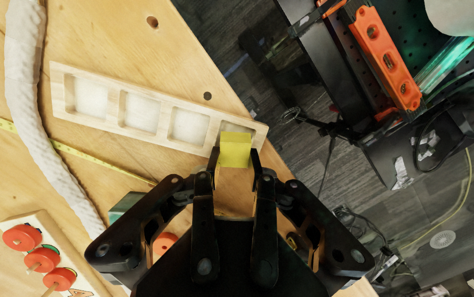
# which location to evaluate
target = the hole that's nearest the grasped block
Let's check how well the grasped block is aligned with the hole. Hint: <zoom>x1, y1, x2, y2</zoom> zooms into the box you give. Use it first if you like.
<zoom>180, 80, 280, 180</zoom>
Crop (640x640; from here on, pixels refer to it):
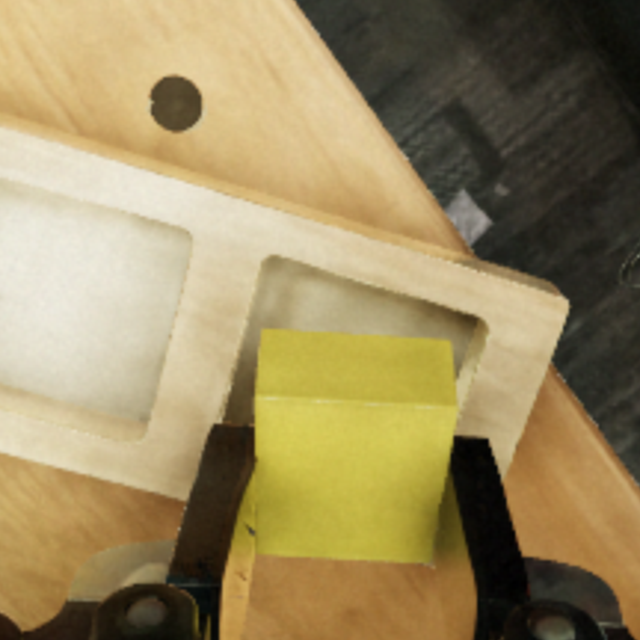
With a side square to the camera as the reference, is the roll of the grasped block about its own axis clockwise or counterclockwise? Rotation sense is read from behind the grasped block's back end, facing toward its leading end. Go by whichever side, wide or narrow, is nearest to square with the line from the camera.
clockwise
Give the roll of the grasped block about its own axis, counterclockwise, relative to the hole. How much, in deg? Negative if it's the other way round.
13
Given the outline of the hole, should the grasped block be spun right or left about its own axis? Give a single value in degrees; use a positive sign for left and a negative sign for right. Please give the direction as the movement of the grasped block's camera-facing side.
-13
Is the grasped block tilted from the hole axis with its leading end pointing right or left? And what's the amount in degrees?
right, 1°
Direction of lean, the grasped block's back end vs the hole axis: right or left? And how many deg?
left, 1°
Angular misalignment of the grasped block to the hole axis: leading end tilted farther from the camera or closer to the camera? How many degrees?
closer, 23°
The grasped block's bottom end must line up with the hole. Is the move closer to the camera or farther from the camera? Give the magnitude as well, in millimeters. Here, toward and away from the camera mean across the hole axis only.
0 mm
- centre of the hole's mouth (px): (346, 393)
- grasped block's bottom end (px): (350, 415)
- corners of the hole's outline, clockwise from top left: (264, 250), (492, 320), (420, 524), (205, 464)
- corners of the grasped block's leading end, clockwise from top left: (261, 326), (451, 337), (426, 493), (260, 485)
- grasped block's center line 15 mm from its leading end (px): (349, 481)
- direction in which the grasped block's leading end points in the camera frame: [-0.01, -0.66, 0.75]
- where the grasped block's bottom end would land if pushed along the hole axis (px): (349, 392)
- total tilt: 23°
